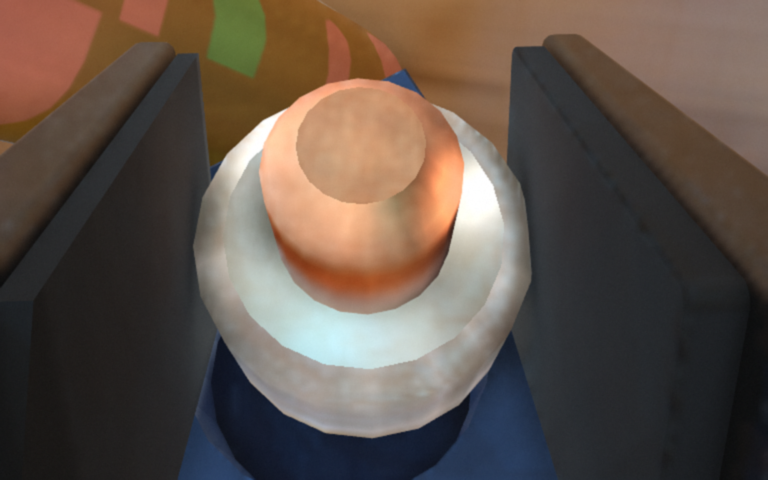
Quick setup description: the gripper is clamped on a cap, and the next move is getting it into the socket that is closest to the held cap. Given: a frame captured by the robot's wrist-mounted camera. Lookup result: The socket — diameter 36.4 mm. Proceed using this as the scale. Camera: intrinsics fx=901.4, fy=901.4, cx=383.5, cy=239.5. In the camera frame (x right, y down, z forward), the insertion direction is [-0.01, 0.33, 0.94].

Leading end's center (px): (366, 293)
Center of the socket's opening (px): (335, 340)
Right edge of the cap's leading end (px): (508, 294)
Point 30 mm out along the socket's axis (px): (320, 262)
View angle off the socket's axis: 13.3°
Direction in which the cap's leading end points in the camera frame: [-0.01, 0.35, 0.94]
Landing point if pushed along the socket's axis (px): (366, 317)
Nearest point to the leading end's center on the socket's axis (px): (331, 319)
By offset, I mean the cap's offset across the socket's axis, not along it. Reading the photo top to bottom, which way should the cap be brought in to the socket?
Toward the bottom
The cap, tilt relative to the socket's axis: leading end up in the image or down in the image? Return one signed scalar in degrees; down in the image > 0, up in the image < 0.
1.1
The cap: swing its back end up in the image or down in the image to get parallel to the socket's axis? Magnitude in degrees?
1.1° down
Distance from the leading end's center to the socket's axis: 5 mm
